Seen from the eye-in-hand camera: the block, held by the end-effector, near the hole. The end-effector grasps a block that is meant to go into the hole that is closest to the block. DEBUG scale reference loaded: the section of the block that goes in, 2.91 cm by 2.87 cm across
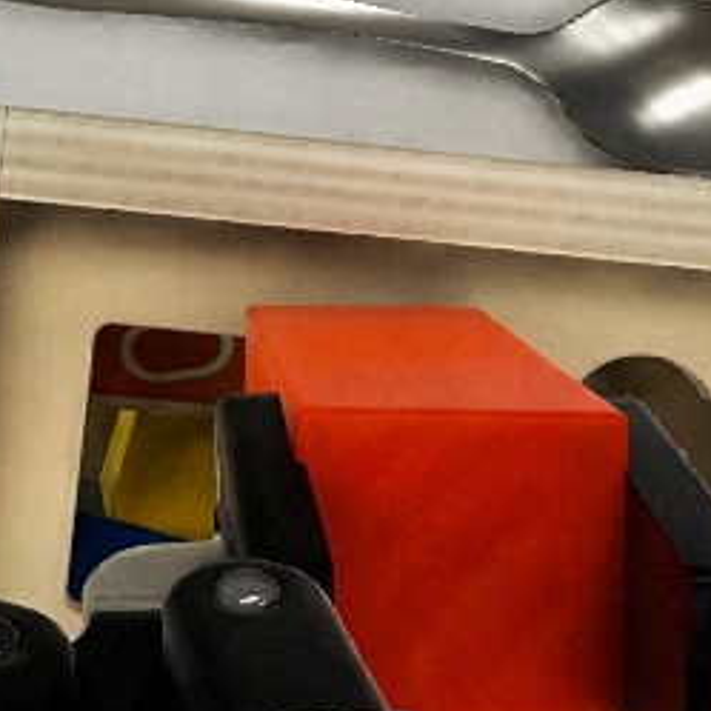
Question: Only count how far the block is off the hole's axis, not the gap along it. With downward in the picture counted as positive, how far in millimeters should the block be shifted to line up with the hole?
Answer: +7 mm

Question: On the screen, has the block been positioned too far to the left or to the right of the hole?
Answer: It has been positioned too far to the right.

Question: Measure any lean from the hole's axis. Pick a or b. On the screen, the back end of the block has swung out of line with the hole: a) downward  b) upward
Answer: a

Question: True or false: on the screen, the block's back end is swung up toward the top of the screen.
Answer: False

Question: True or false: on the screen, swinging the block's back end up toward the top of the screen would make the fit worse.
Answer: False

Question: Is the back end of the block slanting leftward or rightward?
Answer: It slants leftward.

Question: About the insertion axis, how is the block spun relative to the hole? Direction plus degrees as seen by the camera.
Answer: CCW 6°

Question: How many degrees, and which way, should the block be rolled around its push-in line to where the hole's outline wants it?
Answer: 6° clockwise.
